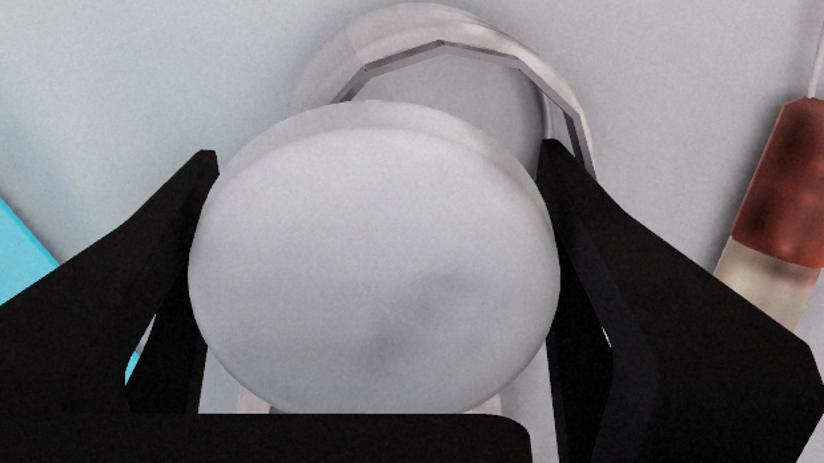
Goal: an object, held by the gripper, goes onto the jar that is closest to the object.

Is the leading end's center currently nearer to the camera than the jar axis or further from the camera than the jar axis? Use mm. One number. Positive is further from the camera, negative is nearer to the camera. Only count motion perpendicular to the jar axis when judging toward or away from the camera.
3.1

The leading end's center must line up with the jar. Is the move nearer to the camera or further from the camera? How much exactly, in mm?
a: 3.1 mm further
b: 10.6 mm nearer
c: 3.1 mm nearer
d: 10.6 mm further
c
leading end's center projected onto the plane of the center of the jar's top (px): (373, 244)
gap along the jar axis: 8.5 mm
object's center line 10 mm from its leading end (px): (375, 295)
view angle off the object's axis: 35 degrees

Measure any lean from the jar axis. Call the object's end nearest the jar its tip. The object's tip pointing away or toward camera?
toward

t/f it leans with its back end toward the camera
false
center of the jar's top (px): (450, 198)
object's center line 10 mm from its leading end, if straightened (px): (381, 282)
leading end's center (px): (376, 260)
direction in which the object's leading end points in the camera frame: [-0.03, -0.53, 0.85]

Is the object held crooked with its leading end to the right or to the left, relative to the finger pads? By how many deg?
0 degrees
